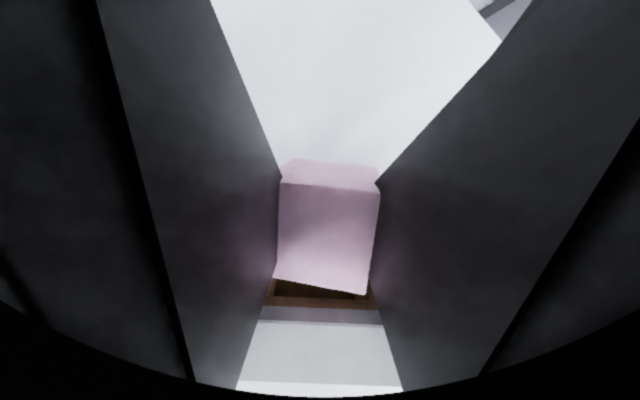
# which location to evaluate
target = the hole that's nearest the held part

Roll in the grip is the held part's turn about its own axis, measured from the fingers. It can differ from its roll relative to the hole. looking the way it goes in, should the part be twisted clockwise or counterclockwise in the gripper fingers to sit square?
counterclockwise
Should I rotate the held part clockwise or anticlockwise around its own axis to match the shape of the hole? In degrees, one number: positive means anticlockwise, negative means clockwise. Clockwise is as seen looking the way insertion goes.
11
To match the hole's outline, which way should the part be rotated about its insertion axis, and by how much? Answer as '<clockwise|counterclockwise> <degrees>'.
counterclockwise 11
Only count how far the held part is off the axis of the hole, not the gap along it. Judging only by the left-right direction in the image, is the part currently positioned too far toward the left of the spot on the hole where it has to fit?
No
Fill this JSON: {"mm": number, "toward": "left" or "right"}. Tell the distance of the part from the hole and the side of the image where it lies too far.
{"mm": 1, "toward": "right"}
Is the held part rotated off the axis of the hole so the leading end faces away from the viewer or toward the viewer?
toward
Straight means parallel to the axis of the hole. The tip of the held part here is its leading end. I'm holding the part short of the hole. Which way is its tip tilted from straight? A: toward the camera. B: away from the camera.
A
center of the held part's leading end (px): (321, 257)
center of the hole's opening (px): (317, 264)
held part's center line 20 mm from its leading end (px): (325, 210)
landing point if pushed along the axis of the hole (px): (320, 265)
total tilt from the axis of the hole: 2 deg
